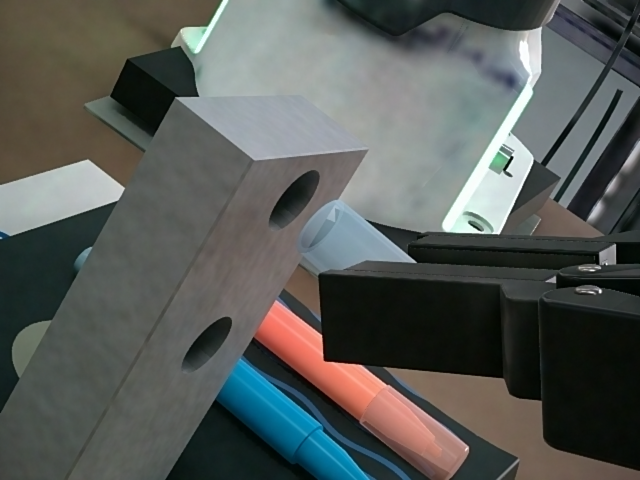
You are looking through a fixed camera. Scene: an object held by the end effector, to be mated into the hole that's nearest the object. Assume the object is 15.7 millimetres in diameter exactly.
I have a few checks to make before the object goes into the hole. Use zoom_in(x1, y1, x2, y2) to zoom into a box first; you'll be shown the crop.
zoom_in(230, 120, 400, 290)
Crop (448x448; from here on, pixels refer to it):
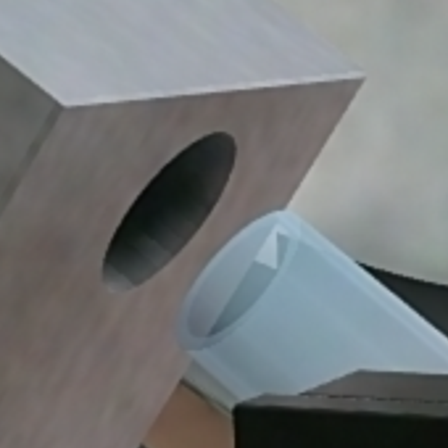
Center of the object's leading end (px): [238, 281]
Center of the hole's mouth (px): [169, 213]
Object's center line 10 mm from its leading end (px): [320, 351]
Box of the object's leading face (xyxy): [175, 210, 300, 351]
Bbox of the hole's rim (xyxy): [101, 132, 236, 292]
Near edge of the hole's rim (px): [141, 190]
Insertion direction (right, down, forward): [-0.74, -0.59, 0.32]
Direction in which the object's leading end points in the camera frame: [-0.70, -0.60, 0.38]
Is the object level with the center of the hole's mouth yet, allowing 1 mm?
No
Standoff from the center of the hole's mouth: 10 mm
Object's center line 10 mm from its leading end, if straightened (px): [324, 350]
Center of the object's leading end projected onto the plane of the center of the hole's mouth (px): [158, 217]
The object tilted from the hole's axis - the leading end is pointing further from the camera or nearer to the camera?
Further
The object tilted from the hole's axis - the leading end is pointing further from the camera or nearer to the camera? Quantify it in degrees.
4° further
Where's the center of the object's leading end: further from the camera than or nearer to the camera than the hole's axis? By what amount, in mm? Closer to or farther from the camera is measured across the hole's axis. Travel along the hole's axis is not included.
2 mm nearer
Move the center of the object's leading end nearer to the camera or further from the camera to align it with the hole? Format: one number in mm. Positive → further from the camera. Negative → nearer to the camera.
2
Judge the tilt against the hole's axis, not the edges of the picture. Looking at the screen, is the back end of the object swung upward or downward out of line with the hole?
downward
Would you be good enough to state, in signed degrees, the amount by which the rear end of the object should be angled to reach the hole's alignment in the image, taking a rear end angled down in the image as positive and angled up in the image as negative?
-2°
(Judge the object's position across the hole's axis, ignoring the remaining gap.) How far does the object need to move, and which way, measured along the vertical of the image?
1 mm toward the top
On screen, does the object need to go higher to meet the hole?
Yes
